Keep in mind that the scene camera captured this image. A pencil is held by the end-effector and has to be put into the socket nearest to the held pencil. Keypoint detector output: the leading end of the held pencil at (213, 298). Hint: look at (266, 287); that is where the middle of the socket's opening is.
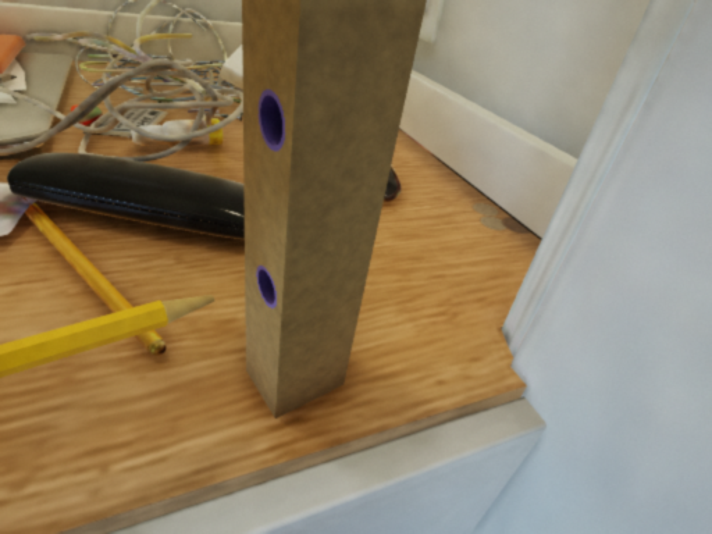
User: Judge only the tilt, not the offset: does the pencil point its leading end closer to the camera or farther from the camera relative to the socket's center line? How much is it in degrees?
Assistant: 1 degree farther

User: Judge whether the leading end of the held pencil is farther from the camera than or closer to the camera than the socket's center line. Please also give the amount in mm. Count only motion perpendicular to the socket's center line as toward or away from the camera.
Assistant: 2 mm closer
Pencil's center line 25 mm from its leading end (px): (124, 324)
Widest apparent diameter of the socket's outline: 37 px
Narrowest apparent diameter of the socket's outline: 13 px
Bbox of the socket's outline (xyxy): [258, 269, 274, 304]
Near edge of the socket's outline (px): (272, 285)
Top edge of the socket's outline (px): (260, 269)
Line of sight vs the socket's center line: 70 degrees
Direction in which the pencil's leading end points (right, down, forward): [0.79, -0.25, 0.56]
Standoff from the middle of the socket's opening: 18 mm
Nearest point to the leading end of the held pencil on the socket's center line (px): (213, 303)
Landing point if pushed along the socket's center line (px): (266, 281)
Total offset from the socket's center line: 2 mm
